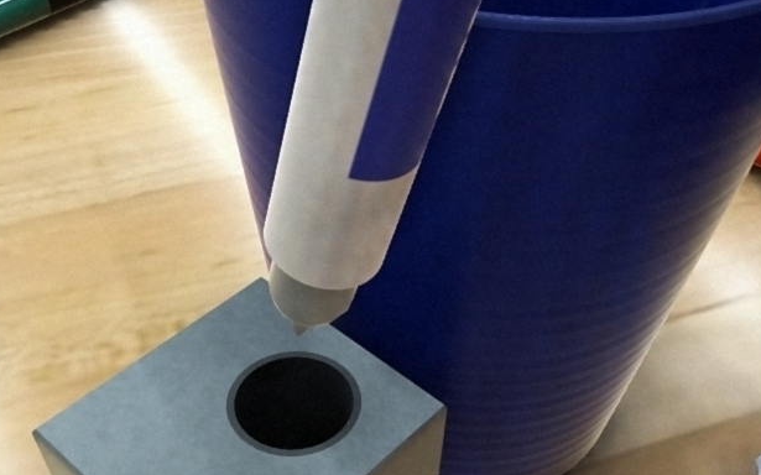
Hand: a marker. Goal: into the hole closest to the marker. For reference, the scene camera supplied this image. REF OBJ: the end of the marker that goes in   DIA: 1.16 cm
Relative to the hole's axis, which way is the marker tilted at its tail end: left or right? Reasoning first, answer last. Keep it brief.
Leading end at (298, 332)
30 mm back along its center line: (361, 117)
If it were straight, that would be at (280, 82)
The difference has a component of 77.0 px right
At about 12.27 px/mm, that's 77.0 / 12.27 = 6.3 mm
Its tail end leans asin(6.3 / 30) = 12° that way, so its leading end points left
Answer: Right
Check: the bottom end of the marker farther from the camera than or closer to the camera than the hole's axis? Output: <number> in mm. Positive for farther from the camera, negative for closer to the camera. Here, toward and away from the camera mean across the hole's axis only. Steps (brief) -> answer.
Leading end at (298, 332), hole at (294, 401)
Gap along the axis ≈ 11.2 mm
Pushed straight in, it lands at (302, 398)
Its miss has a component of 2.7 px farther from the camera
Scale that way ≈ 6.61 px/mm
Offset = 2.7 / 6.61 = 0.4 mm
Answer: 0.4
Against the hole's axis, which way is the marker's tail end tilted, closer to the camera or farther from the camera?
Closer
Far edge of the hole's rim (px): (290, 356)
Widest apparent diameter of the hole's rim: 120 px
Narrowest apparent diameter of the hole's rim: 92 px
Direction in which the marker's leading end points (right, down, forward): [-0.25, 0.53, 0.81]
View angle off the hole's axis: 39°
